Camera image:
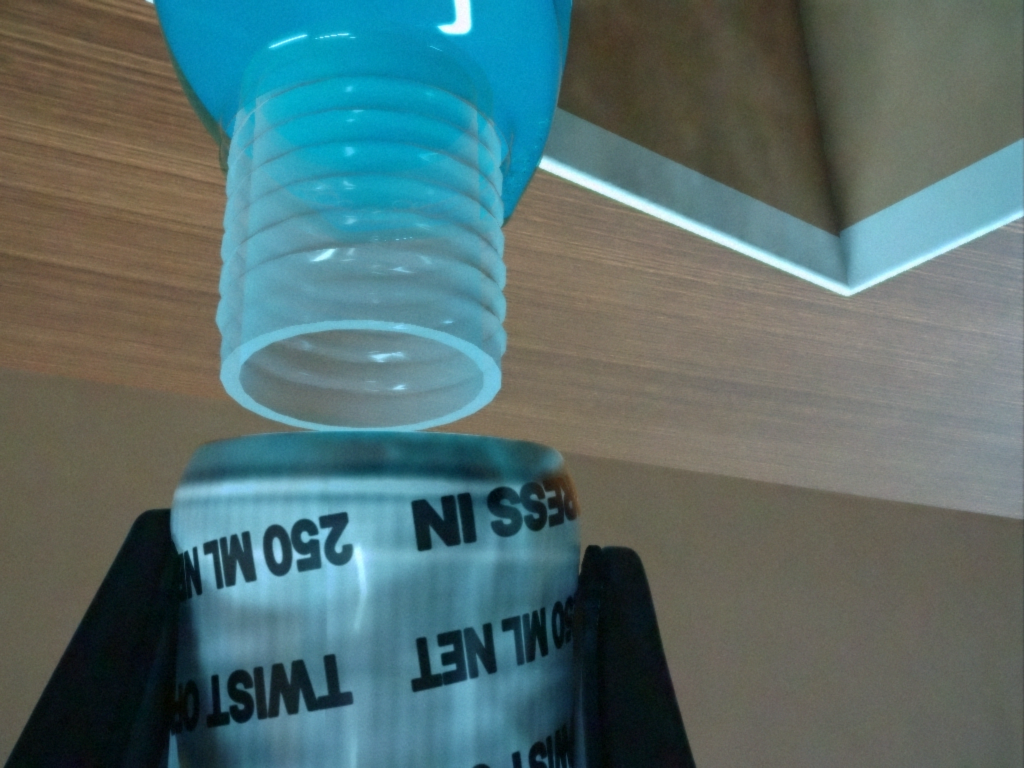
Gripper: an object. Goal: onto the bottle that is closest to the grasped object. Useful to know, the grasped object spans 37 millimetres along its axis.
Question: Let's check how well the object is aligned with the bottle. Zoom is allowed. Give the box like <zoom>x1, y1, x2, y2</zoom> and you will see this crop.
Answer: <zoom>90, 158, 700, 768</zoom>
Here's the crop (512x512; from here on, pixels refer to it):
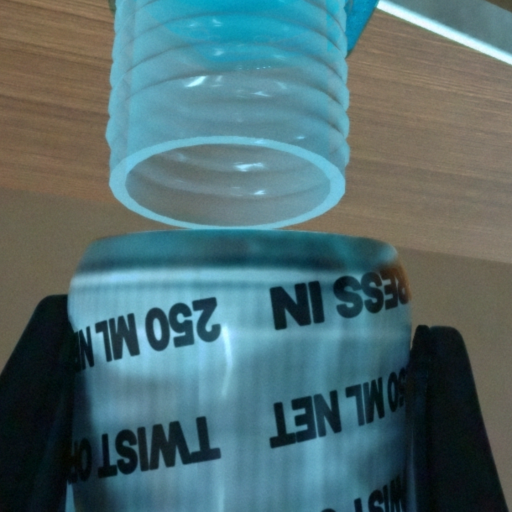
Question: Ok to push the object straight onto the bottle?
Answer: Not yet. Tilt the object's tail end 15 deg closer to the camera, pivoting on its leading end. Shift the object 2 mm left. Then guide it straight on.
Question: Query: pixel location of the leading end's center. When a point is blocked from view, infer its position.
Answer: (244, 245)
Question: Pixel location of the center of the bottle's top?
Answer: (229, 188)
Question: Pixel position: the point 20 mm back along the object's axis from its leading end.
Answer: (240, 453)
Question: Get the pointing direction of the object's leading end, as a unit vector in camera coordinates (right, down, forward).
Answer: [0.00, -0.99, 0.16]
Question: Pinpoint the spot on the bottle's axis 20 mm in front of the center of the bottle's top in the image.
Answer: (225, 385)
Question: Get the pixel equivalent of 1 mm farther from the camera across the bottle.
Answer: 4.0
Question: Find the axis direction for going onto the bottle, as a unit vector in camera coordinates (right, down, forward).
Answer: [-0.03, -0.91, 0.40]
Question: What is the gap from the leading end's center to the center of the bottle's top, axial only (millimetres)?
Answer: 6 mm
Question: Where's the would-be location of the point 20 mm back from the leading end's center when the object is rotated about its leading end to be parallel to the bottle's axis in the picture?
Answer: (242, 451)
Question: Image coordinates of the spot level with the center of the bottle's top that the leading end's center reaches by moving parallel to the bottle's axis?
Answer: (244, 190)
